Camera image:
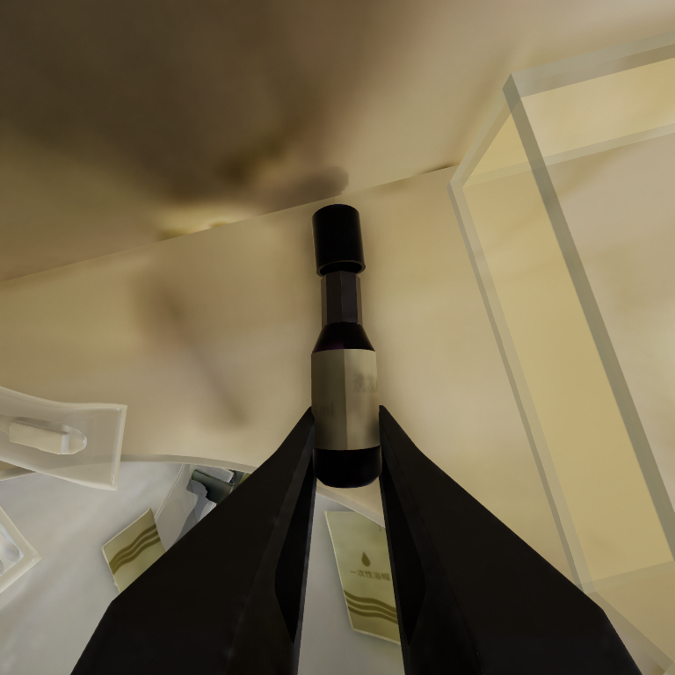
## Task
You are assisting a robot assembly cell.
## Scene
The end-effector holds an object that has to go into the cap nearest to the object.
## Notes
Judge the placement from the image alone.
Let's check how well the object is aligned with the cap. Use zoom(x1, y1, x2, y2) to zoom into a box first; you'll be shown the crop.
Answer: zoom(250, 210, 470, 430)
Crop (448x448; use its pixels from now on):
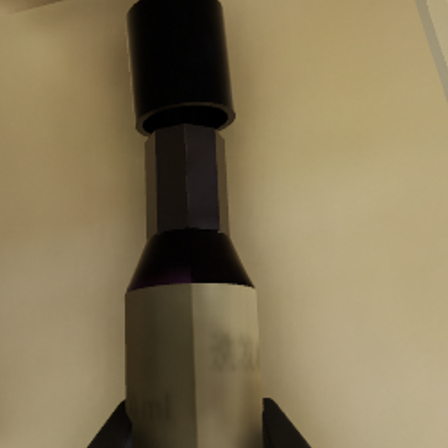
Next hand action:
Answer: Swing the object's rear end 4 degrees to the right and 6 degrees further from the camera, pivoting on its leading end. Then slide it straight in.
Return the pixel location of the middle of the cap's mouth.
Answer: (185, 122)
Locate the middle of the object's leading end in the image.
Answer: (184, 141)
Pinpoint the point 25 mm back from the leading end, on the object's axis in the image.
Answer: (188, 259)
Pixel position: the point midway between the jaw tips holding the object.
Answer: (197, 422)
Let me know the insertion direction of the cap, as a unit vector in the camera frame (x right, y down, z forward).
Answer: [-0.10, -0.99, 0.12]
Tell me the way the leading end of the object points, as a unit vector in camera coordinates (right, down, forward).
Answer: [-0.03, -0.98, 0.22]
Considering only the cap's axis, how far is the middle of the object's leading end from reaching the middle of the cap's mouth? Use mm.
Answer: 4.2 mm
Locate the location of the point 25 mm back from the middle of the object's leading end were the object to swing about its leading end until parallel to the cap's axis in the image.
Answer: (197, 261)
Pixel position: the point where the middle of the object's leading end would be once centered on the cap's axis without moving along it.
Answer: (187, 142)
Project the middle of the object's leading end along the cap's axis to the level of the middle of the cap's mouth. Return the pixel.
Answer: (182, 122)
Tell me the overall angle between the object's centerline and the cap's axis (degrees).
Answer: 7
